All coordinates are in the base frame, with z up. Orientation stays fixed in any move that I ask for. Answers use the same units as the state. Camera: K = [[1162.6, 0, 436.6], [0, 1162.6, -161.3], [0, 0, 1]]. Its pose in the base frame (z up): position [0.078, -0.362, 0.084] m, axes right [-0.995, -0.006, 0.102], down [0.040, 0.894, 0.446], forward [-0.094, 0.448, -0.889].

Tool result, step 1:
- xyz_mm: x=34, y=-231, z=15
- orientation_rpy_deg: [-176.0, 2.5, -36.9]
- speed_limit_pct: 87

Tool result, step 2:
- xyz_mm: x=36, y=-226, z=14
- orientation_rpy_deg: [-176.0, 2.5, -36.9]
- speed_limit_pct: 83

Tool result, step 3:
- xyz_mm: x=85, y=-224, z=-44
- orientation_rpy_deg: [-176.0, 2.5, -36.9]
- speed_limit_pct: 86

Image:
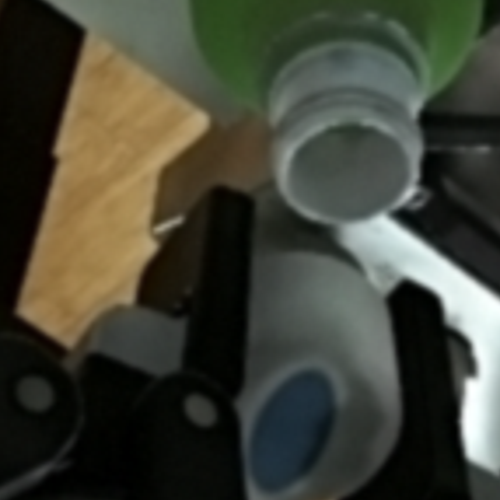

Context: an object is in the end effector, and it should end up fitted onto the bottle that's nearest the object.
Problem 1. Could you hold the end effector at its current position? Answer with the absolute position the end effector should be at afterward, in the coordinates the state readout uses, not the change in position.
x=85, y=-224, z=-44
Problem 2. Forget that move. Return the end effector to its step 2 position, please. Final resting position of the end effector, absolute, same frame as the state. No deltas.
x=36, y=-226, z=14
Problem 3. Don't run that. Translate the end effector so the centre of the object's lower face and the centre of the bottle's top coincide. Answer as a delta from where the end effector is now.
x=-10, y=7, z=-41
